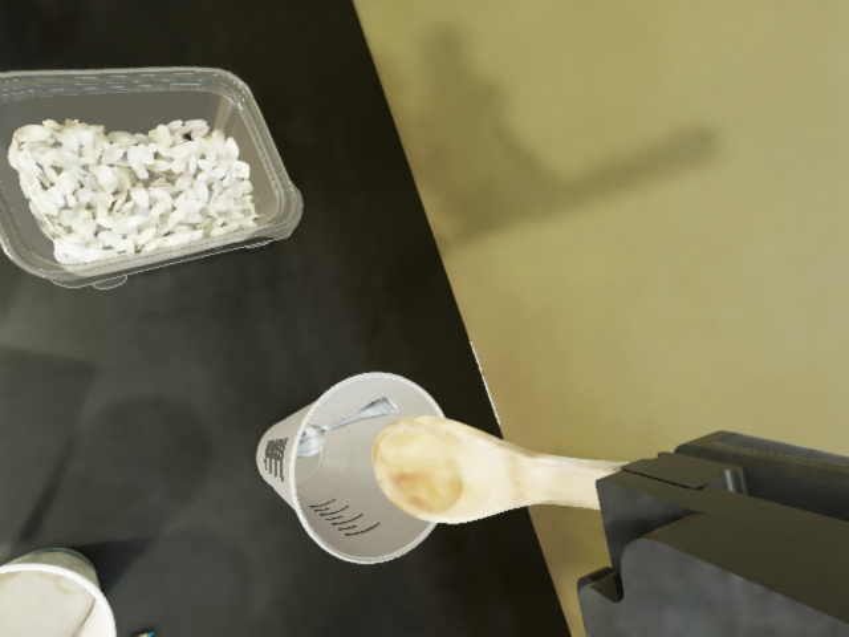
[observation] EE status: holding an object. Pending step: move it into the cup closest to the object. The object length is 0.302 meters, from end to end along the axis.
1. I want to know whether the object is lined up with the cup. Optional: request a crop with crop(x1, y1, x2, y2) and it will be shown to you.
crop(160, 207, 590, 637)
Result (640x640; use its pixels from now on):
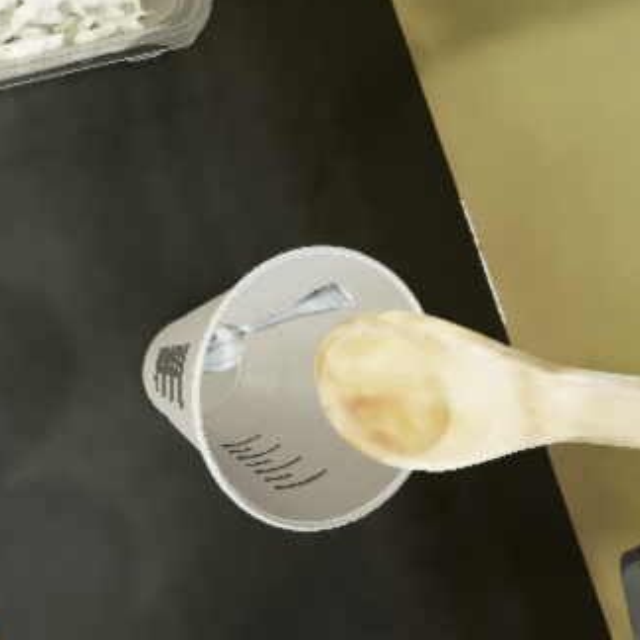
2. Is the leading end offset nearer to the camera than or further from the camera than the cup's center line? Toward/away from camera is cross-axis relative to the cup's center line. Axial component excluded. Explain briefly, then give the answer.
Leading end at (323, 383), cup at (329, 380)
Gap along the axis ≈ 11.2 mm
Pushed straight in, it lands at (309, 382)
Its miss has a component of 19.2 px nearer to the camera
Scale that way ≈ 2.52 px/mm
Offset = 19.2 / 2.52 = 7.6 mm
=> Nearer
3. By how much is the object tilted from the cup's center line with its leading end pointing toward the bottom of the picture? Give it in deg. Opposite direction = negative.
0
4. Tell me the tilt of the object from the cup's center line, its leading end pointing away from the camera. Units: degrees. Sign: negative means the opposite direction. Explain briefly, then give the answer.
If it were straight, the object would be seen about 26° from end-on
It's seen about 34° from end-on
Its rear end leans 34 - 26 = 8° further from the camera, so its leading end points nearer to the camera
=> -8
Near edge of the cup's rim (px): (202, 365)
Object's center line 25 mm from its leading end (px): (366, 389)
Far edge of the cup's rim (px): (435, 394)
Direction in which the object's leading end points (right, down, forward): [-0.63, 0.17, 0.76]
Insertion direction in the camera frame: [-0.52, 0.21, 0.83]
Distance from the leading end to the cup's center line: 7.7 mm
